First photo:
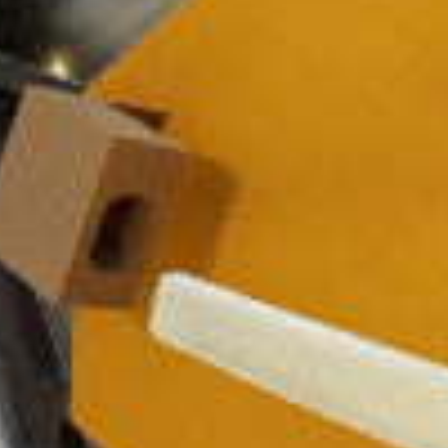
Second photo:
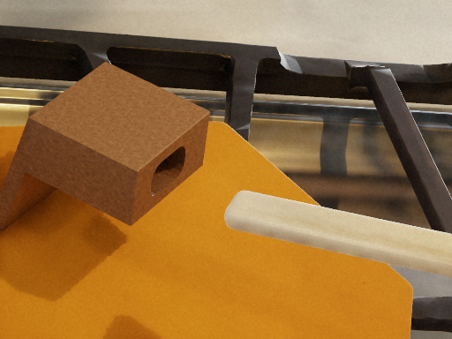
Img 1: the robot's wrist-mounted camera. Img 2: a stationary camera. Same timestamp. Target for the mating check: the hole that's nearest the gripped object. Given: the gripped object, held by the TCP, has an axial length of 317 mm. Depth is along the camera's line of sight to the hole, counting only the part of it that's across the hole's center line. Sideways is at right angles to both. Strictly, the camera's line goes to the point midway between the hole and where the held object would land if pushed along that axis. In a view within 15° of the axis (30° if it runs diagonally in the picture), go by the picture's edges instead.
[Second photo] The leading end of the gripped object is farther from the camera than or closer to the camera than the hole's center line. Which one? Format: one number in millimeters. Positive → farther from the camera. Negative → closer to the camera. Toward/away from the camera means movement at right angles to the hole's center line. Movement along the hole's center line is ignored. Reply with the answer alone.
-7.0
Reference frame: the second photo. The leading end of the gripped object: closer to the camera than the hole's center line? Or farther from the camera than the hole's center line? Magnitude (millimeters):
Closer, 7.0 mm
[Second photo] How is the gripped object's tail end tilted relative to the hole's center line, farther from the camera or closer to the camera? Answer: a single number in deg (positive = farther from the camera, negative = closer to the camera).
4
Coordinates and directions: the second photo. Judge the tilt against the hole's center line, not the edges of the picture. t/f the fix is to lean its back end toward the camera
true
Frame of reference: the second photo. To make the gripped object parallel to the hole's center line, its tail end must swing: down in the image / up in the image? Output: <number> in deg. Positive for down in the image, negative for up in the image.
13
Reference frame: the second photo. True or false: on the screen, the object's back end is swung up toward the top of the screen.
True
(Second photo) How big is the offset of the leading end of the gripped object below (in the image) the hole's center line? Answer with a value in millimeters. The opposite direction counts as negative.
1.7
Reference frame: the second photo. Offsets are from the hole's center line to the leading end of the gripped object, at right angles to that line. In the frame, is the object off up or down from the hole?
down
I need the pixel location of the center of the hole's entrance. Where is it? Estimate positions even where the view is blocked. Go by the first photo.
(120, 233)
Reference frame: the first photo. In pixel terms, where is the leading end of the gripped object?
(164, 303)
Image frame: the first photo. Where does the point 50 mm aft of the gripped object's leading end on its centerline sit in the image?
(294, 354)
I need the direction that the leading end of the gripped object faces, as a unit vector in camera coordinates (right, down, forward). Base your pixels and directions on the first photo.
[-0.63, -0.04, 0.78]
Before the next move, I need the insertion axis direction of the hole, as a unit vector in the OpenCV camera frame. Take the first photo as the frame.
[-0.66, -0.26, 0.71]
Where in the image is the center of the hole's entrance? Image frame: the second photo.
(168, 171)
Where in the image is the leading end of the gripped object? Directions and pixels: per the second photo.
(229, 207)
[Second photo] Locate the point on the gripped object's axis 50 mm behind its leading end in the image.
(380, 242)
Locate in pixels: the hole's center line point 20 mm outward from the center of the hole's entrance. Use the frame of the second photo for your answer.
(219, 196)
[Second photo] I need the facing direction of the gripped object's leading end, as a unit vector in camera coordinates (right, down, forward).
[-0.94, -0.21, 0.28]
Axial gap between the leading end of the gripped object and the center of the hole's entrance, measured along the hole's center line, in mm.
27.5 mm
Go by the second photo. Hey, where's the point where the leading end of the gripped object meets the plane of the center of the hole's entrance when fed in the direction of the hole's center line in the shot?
(158, 172)
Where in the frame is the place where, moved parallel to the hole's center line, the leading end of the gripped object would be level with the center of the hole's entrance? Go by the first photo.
(101, 256)
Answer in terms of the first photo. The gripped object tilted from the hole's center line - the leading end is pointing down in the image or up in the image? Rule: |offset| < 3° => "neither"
Down
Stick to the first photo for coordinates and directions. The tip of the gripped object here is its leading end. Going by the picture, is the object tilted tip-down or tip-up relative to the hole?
tip-down
